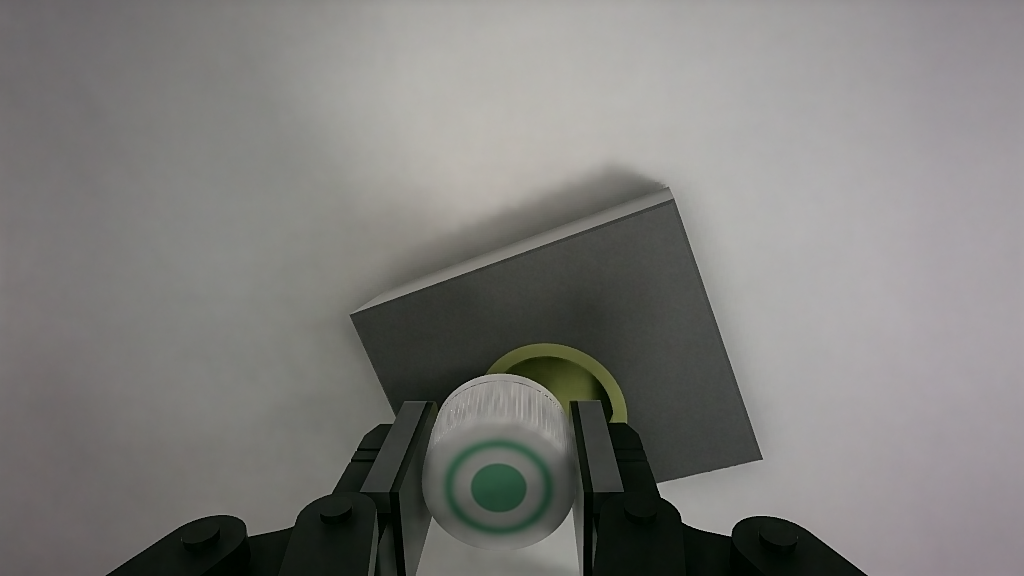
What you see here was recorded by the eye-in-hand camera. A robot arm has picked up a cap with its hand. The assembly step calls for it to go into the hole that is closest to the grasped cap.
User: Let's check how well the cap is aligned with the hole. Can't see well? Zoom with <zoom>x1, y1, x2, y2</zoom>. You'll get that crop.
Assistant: <zoom>350, 280, 630, 560</zoom>
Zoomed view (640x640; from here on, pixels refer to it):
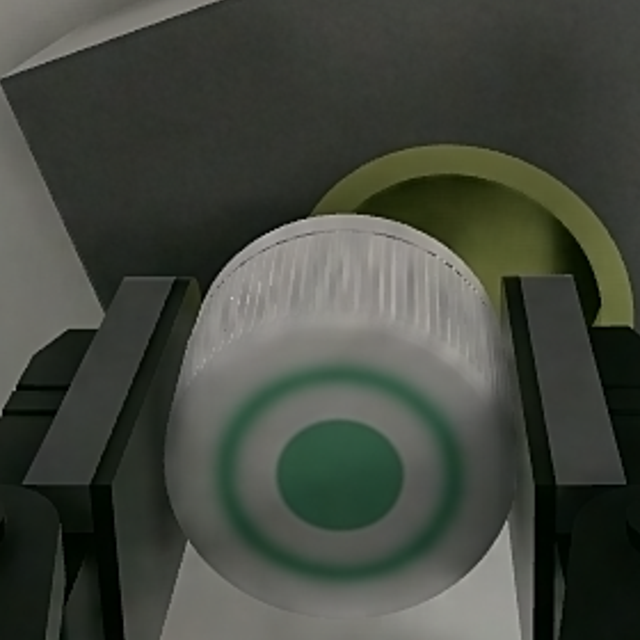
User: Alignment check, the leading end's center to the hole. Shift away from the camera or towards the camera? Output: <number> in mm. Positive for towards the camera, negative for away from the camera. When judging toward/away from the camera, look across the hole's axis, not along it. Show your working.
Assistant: Leading end at (347, 354), hole at (456, 309)
Gap along the axis ≈ 21.7 mm
Pushed straight in, it lands at (389, 260)
Its miss has a component of 21.7 px towards the camera
Scale that way ≈ 8.02 px/mm
Offset = 21.7 / 8.02 = 2.7 mm
So: -2.7
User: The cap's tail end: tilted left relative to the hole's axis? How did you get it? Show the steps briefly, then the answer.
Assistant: Leading end at (347, 354)
10 mm back along its center line: (343, 412)
If it were straight, that would be at (323, 408)
The difference has a component of 19.9 px right
At about 11.1 px/mm, that's 19.9 / 11.1 = 1.8 mm
Its tail end leans asin(1.8 / 10) = 10° that way, so its leading end points left
So: No
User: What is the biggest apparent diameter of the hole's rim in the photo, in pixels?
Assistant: 290 px
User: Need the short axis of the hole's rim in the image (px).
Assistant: 258 px
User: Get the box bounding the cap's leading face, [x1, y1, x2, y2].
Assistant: [194, 212, 502, 487]
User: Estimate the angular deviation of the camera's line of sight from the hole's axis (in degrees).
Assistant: 28°
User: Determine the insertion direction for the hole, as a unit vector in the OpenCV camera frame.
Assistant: [0.20, -0.26, 0.95]
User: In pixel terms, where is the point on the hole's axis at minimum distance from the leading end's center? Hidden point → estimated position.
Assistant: (424, 411)
